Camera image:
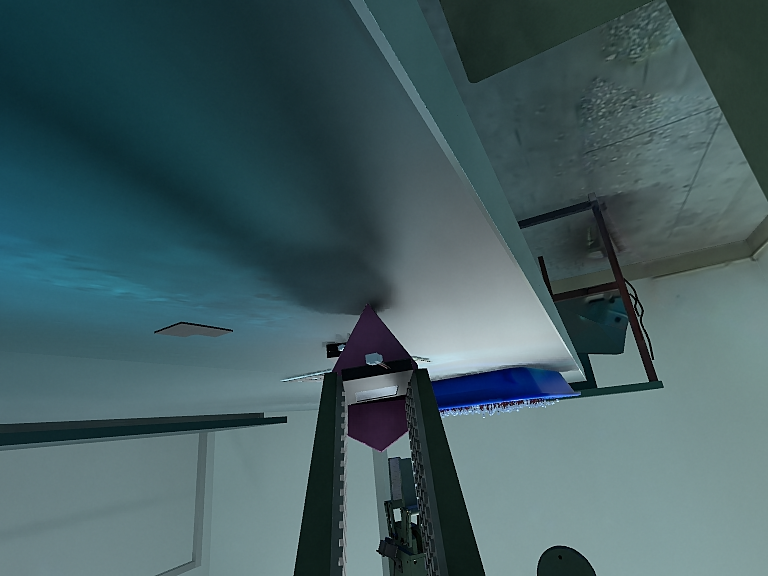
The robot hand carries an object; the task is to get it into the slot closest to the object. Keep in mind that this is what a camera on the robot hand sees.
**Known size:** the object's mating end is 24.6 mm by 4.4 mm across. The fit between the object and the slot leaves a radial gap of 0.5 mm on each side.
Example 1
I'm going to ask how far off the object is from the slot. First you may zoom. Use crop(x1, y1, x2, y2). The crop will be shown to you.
crop(320, 330, 440, 450)
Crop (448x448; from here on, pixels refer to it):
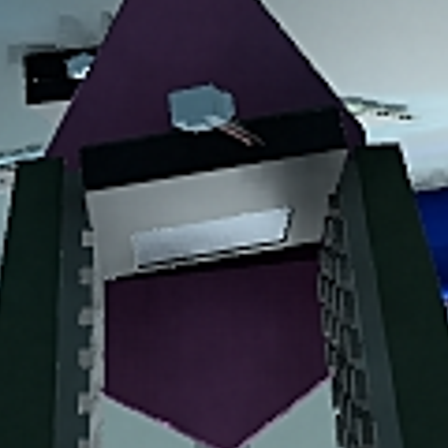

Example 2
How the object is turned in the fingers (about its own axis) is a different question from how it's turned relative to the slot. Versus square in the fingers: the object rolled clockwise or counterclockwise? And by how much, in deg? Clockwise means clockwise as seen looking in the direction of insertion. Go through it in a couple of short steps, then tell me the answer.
Across its leading end, its midline runs from [96, 259] to [316, 221]
Square in the fingers, that would run from [95, 245] to [318, 234]
So it's rolled about 7° counterclockwise
Final answer: Counterclockwise, 7°

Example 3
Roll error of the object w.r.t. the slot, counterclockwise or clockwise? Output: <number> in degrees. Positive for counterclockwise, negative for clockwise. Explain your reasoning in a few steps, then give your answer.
Across its leading end, its midline runs from [96, 259] to [316, 221]
Matched to the slot, that would run from [95, 250] to [317, 229]
So it's rolled about 5° counterclockwise
Final answer: 5

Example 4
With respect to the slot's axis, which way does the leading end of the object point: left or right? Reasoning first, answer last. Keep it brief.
Leading end at [207, 240]
30 mm back along its center line: [213, 148]
If it were straight, that would be at [179, 220]
The difference has a component of 32.3 px right
At about 10.9 px/mm, that's 32.3 / 10.9 = 3.0 mm
Its rear end leans asin(3.0 / 30) = 6° that way, so its leading end points left
Final answer: Left

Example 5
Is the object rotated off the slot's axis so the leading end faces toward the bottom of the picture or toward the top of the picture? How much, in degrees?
Down, 12°

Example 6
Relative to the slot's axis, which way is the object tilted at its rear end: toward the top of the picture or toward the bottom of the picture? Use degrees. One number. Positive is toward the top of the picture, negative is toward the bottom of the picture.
12
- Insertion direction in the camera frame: [0.06, 0.33, 0.94]

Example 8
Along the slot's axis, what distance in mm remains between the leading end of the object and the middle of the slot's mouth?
Unclear when looking along the axis: about 0 to 12 mm. A look from the side would help.
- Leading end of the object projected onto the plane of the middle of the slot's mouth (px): [212, 243]
